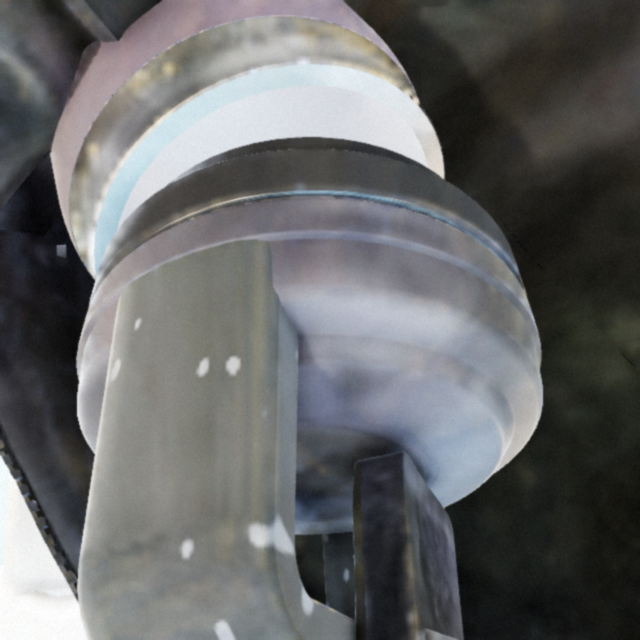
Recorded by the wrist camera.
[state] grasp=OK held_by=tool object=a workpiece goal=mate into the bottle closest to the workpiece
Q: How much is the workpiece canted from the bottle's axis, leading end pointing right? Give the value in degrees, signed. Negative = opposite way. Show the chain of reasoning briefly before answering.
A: Leading end at [308, 288]
50 mm back along its center line: [315, 544]
If it were straight, that would be at [432, 516]
The difference has a component of 115.4 px left
At about 6.82 px/mm, that's 115.4 / 6.82 = 16.9 mm
Its back end leans asin(16.9 / 50) = 20° that way, so its leading end points right
Answer: 20

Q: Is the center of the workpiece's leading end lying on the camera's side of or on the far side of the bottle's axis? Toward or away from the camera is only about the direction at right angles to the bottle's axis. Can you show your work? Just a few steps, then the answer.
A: Leading end at [308, 288], bottle at [283, 242]
Gap along the axis ≈ 15.5 mm
Pushed straight in, it lands at [282, 240]
Its miss has a component of 2.5 px towards the camera
Scale that way ≈ 3.34 px/mm
Offset = 2.5 / 3.34 = 0.7 mm
Answer: Camera's side
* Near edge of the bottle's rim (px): [211, 109]
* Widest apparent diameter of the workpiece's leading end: 357 px
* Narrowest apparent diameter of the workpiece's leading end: 245 px
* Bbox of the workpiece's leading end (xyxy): [129, 138, 485, 383]
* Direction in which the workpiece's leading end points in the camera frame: [-0.03, -0.78, 0.63]
